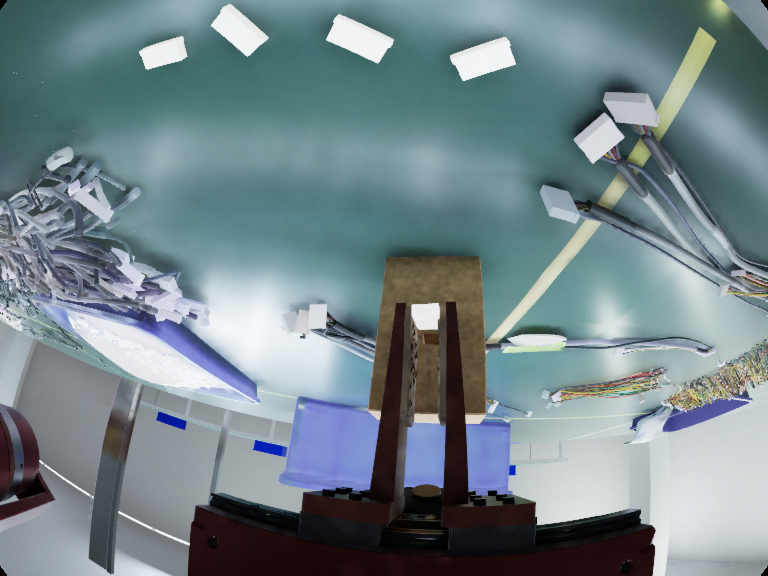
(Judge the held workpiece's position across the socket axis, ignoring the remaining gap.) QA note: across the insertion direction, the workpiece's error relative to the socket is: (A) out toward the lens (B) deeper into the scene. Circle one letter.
A

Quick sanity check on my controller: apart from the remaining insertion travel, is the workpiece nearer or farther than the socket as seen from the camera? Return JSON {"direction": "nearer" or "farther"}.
{"direction": "nearer"}

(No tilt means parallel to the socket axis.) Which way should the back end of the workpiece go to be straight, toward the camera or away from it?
Away from the camera, by 12.8°.

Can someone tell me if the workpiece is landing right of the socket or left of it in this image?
It's landing left of it.
